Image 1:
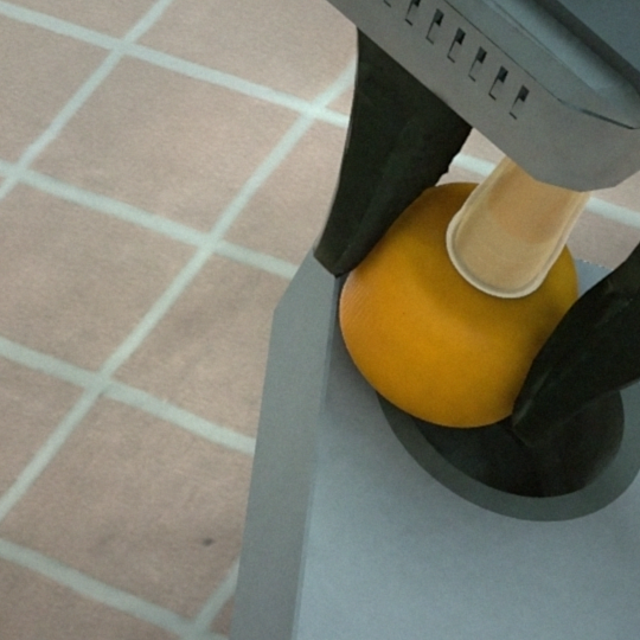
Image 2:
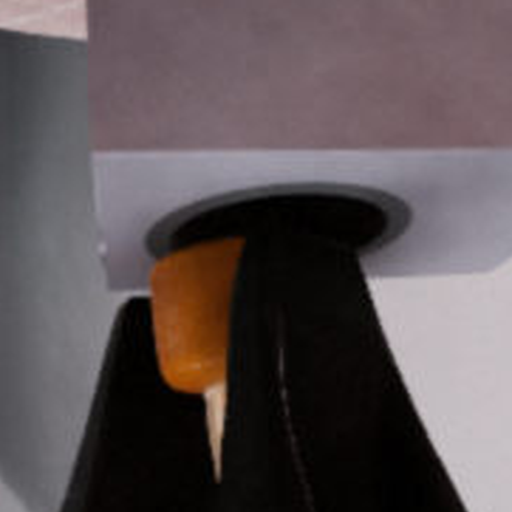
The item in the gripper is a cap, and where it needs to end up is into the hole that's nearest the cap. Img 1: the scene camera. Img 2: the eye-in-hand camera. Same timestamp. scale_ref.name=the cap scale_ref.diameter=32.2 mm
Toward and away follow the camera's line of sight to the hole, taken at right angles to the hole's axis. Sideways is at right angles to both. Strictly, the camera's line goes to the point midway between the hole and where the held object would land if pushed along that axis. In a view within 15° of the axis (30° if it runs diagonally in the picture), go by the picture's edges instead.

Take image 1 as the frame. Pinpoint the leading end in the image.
(438,335)
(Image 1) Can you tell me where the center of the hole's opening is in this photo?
(512,390)
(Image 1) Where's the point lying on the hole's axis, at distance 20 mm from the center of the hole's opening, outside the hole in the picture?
(565,317)
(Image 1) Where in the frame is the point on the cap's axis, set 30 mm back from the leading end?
(520,223)
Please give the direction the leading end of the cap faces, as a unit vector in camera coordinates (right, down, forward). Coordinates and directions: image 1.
[-0.35, 0.55, 0.76]
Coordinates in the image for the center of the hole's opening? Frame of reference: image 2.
(279,236)
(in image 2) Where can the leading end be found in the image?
(238,266)
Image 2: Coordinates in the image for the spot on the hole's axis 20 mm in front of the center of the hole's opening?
(292,353)
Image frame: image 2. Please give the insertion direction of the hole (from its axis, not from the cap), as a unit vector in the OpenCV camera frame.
[-0.11, -0.95, 0.30]
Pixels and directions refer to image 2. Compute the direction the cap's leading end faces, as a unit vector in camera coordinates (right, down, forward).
[-0.13, -0.94, 0.31]
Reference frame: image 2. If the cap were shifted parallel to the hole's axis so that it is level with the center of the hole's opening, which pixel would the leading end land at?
(238,261)
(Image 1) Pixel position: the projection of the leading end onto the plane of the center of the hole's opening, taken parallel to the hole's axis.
(436,339)
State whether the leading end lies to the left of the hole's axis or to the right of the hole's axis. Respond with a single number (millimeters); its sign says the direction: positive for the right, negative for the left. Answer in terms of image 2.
-7.6
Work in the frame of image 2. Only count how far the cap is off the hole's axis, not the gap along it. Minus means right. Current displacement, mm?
7.6 mm
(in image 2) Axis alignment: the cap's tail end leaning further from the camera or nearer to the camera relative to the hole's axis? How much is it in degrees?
nearer, 1 degree
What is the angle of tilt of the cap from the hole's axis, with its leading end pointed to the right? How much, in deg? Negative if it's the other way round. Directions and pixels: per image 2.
-1
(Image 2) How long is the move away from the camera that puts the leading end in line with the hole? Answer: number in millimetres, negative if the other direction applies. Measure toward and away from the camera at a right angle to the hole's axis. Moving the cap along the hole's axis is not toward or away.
-11.3
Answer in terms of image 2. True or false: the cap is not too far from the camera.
False
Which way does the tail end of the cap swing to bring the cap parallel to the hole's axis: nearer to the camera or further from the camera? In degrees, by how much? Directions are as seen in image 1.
0 degrees
